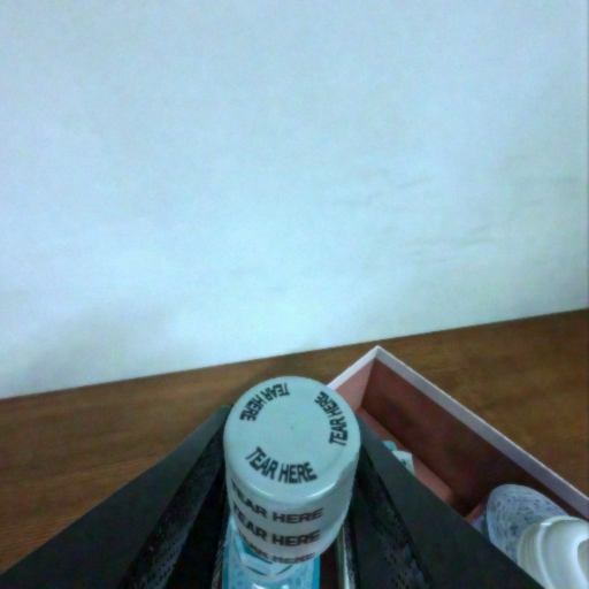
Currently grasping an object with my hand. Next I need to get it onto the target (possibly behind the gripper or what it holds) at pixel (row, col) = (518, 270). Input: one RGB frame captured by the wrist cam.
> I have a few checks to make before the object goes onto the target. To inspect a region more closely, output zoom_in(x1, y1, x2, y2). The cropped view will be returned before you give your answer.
zoom_in(140, 369, 360, 589)
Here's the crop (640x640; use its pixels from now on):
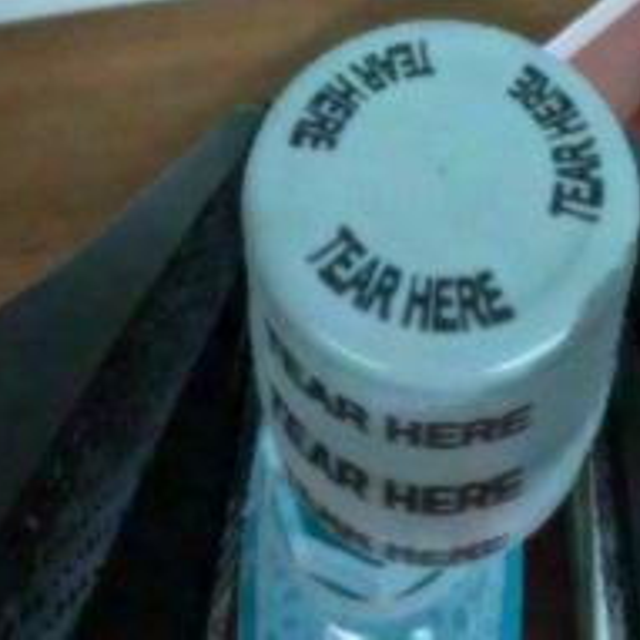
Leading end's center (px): [432, 365]
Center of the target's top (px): [378, 434]
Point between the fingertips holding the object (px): [438, 156]
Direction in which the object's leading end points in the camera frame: [-0.04, 0.84, 0.55]
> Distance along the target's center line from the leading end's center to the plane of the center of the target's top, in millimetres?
Unclear from nearly end-on: about 21 to 34 mm. A look from the side would help.
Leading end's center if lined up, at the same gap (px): [371, 362]
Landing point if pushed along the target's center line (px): [430, 436]
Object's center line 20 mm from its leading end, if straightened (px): [434, 284]
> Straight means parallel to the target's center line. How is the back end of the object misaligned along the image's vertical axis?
Tilted up
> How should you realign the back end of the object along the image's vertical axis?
Tilt it down
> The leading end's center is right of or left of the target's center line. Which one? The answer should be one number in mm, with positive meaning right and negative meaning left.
5.9
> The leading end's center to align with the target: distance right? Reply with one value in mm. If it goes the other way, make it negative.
-5.9
